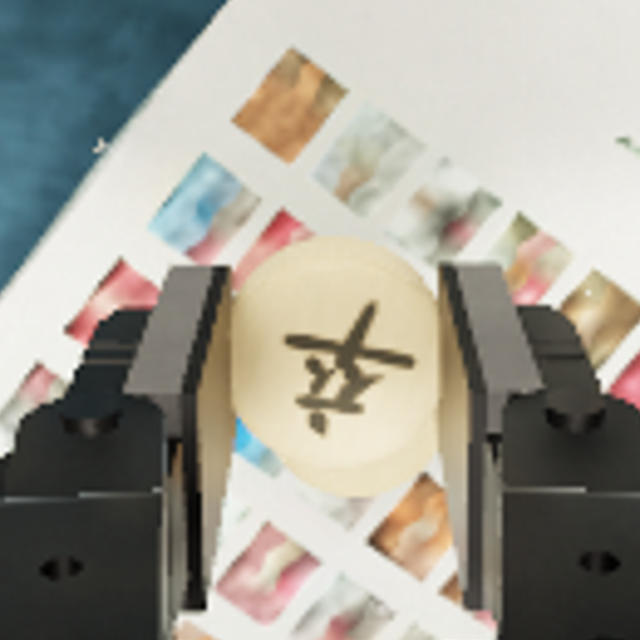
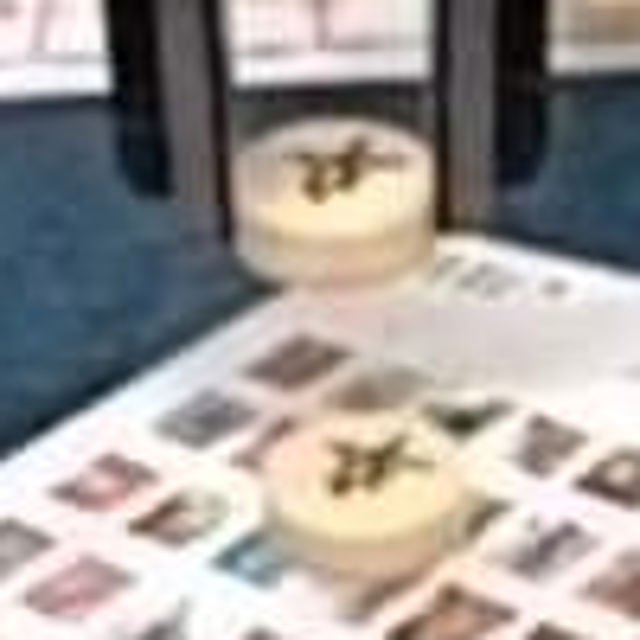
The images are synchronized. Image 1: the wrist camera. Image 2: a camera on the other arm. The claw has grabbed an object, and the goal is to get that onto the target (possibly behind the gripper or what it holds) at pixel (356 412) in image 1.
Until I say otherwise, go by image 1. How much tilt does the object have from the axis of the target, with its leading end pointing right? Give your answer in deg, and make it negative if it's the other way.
0

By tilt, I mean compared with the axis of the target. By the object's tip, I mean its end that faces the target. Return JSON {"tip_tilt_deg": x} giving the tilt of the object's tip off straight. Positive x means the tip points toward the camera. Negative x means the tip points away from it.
{"tip_tilt_deg": 5}

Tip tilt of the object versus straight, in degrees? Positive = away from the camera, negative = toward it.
-5°

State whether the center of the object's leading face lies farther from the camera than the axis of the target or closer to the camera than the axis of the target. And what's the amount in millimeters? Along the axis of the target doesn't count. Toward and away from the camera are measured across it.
Closer, 17 mm

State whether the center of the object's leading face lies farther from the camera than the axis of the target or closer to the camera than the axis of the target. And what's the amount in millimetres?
Closer, 17 mm
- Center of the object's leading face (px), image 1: (335, 336)
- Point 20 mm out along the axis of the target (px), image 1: (358, 466)
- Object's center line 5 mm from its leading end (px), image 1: (335, 351)
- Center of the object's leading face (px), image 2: (335, 238)
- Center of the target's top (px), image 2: (364, 463)
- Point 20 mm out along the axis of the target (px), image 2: (359, 317)
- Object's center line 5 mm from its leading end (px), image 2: (334, 203)
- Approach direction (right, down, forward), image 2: [0.03, 0.90, 0.44]
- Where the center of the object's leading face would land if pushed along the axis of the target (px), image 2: (341, 392)
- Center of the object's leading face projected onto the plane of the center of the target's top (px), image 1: (336, 291)

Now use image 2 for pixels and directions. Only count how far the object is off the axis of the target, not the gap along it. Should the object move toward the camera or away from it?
toward

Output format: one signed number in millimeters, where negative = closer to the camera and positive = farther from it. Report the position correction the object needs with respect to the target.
-17
